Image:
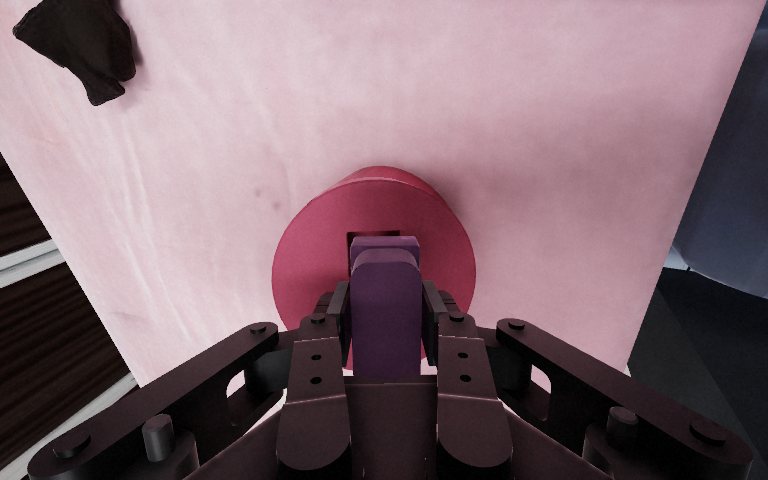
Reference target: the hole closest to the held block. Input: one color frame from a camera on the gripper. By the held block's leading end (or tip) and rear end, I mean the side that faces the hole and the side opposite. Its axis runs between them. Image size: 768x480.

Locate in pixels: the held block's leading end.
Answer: [385, 294]
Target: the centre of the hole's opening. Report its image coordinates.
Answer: [376, 283]
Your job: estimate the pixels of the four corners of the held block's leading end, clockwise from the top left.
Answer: [353, 236], [416, 235], [414, 348], [357, 349]
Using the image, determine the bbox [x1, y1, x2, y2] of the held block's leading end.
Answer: [353, 235, 416, 349]
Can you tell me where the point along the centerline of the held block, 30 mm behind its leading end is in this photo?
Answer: [386, 321]
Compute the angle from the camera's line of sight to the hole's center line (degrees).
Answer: 22°
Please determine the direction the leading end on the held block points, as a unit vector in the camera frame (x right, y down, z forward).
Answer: [-0.01, -0.23, 0.97]
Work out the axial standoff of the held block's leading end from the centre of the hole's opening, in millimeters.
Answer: 29.7 mm
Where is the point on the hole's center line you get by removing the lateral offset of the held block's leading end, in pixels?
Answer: [380, 304]
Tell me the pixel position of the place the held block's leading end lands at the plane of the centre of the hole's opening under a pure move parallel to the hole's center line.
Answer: [380, 275]
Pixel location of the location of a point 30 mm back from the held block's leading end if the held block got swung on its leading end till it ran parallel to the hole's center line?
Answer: [391, 322]
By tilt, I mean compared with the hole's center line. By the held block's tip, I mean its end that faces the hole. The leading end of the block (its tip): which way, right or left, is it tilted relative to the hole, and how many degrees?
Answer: Right, 5°
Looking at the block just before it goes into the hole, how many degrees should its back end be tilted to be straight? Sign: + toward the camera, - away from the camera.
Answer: -2°
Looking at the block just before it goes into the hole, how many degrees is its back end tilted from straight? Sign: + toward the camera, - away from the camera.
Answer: +2°
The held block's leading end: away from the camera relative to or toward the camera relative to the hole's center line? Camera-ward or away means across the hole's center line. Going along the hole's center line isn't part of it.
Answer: toward
